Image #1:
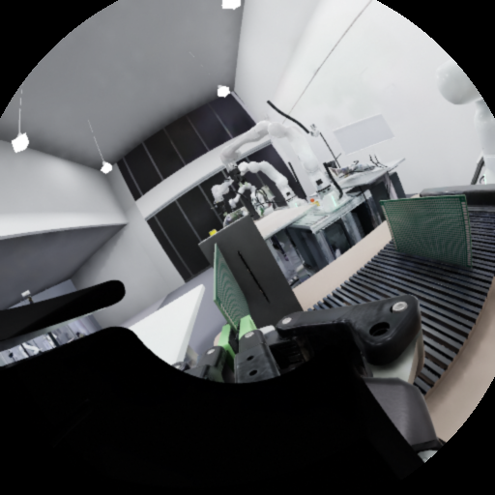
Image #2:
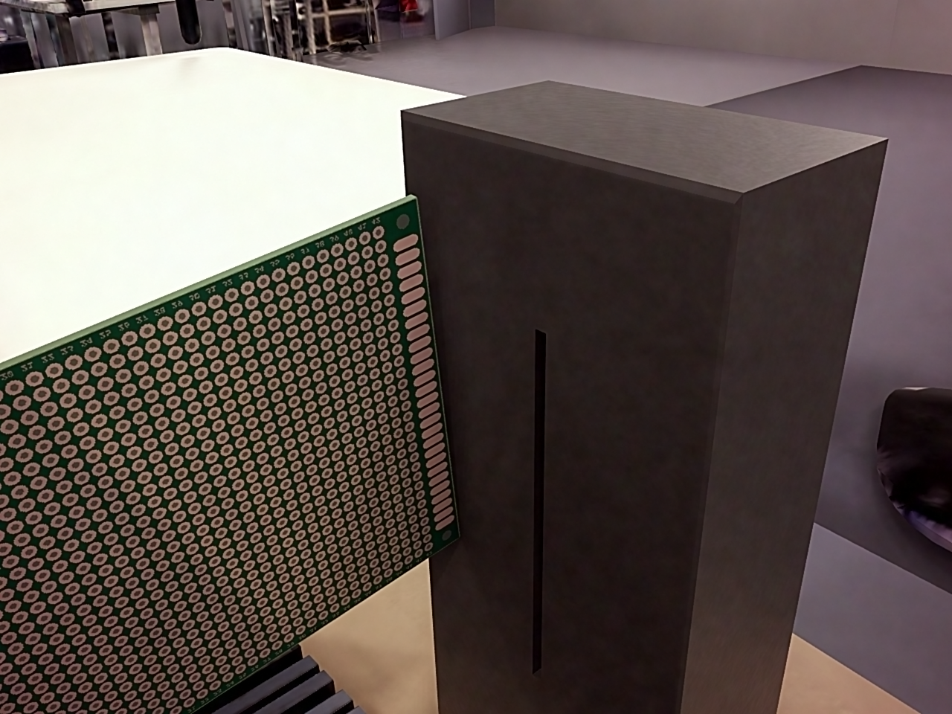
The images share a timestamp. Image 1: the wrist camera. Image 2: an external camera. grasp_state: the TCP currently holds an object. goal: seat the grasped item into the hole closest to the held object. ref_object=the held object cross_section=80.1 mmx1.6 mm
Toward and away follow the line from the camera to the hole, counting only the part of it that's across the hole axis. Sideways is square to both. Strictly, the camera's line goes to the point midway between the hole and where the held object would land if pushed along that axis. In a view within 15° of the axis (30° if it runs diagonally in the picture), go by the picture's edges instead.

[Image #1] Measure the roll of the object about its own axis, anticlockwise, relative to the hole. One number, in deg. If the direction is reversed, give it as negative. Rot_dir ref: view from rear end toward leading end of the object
-5

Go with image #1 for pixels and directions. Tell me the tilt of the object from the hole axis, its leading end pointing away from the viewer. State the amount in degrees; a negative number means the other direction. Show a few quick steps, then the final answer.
If it were straight, the object would be seen about 15° from end-on
It's seen about 23° from end-on
Its rear end leans 23 - 15 = 8° away from the viewer, so its leading end points toward the viewer
=> -8

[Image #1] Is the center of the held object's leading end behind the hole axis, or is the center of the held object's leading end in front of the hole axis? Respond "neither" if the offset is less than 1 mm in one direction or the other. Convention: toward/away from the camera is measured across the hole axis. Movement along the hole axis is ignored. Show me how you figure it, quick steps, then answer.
Image #1: leading end at (231, 273), hole at (254, 278)
Image #2: leading end at (439, 390), hole at (538, 524)
Let g be the gap along the axis, d the offset away from image #1's camera, and s the offset to the right in image #1
s ≈ -23.5 mm
In image #1 it looks -19.9 mm out along the axis: 0.33 g + 0.93 d + 0.14 s = -19.9
In image #2 it looks 2.9 mm out along the axis: 0.83 g + 0.47 d - 0.3 s = 2.9
Solving: g = 6.4 mm, d = -20.1 mm
=> In front

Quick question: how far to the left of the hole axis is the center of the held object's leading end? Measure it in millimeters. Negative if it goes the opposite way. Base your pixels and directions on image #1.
+23.5
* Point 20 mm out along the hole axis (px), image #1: (257, 283)
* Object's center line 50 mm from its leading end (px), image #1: (235, 293)
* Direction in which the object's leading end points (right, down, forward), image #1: [-0.15, -0.27, 0.95]
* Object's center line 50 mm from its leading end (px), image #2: (191, 526)
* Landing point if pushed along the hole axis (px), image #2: (464, 378)
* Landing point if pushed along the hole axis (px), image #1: (230, 271)

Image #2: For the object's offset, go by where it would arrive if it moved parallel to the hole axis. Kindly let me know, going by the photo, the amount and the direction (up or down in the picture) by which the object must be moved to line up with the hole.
Down, 30.8 mm
